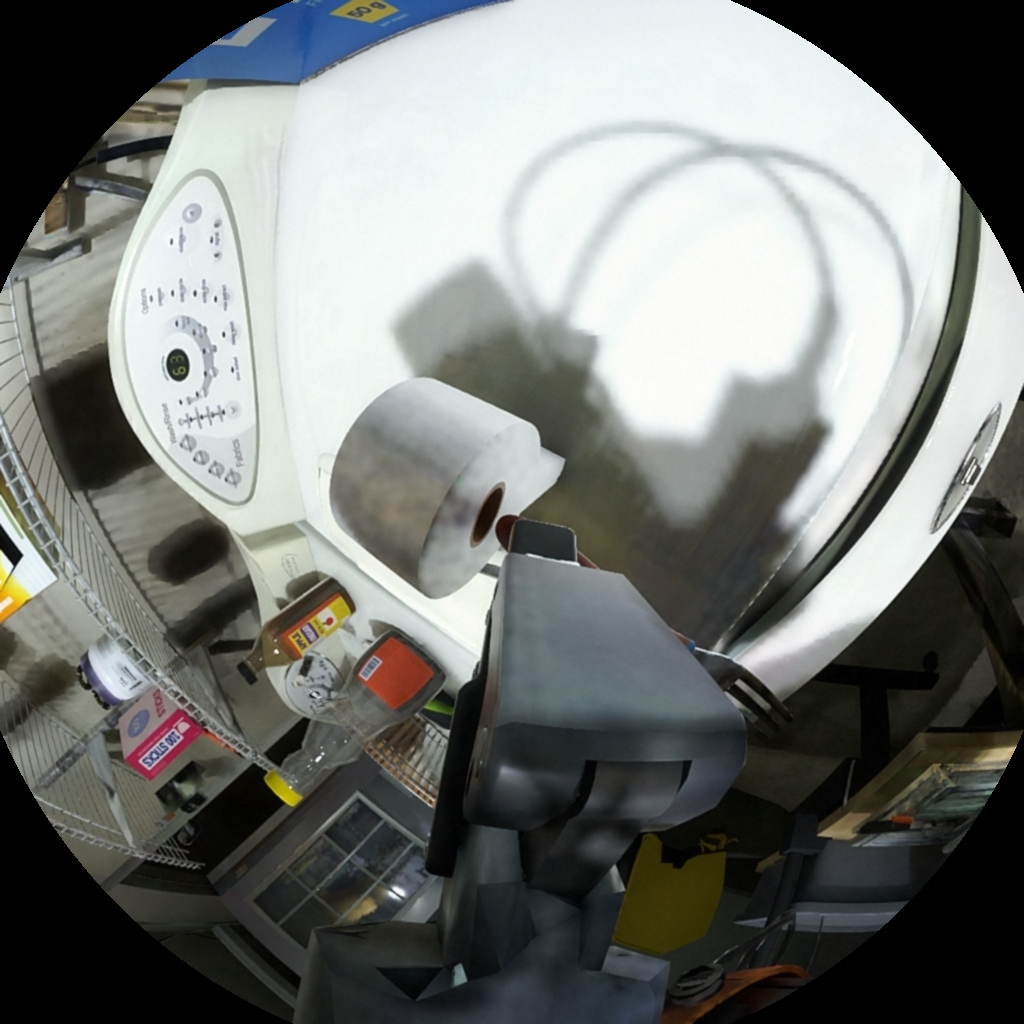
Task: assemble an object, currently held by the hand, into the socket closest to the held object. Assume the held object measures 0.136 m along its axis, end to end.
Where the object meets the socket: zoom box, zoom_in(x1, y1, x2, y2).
zoom_in(450, 450, 550, 550)
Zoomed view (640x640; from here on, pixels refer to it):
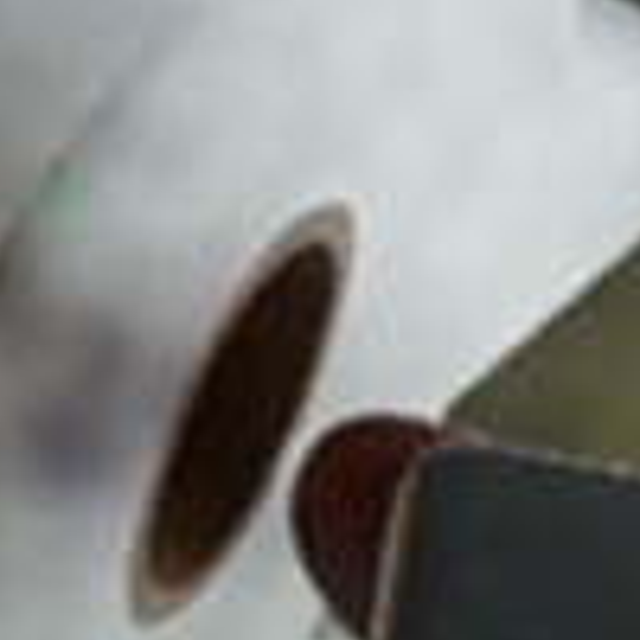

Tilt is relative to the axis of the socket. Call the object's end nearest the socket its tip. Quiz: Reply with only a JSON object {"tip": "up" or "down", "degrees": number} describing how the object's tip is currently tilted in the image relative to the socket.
{"tip": "up", "degrees": 5}

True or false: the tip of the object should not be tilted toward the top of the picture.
True

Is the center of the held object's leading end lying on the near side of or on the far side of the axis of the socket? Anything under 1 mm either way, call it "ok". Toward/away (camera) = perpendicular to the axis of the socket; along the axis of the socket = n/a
far side

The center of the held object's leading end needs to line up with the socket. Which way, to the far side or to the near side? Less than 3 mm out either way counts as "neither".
near side

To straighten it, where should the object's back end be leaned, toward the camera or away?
It should be leaned away from the camera.

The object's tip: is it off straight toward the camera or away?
Away, by 5°.
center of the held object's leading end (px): (305, 460)
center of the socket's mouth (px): (241, 421)
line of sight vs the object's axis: 67 deg
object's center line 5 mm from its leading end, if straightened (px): (372, 500)
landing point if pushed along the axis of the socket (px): (282, 446)
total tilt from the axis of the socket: 7 deg
